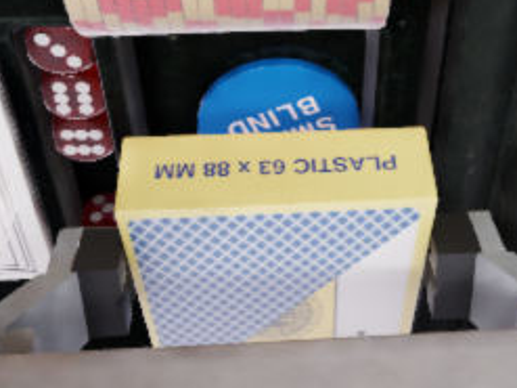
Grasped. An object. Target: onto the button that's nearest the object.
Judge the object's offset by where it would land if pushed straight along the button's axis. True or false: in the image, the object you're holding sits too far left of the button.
True
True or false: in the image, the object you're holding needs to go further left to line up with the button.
False
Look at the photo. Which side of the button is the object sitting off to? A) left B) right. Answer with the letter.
A
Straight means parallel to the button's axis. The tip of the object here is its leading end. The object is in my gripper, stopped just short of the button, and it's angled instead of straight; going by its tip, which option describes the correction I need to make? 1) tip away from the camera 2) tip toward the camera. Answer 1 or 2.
1
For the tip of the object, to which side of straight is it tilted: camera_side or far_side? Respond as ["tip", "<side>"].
["tip", "camera_side"]
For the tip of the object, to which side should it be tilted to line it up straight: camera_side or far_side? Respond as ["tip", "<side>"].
["tip", "far_side"]
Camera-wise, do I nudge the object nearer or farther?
farther
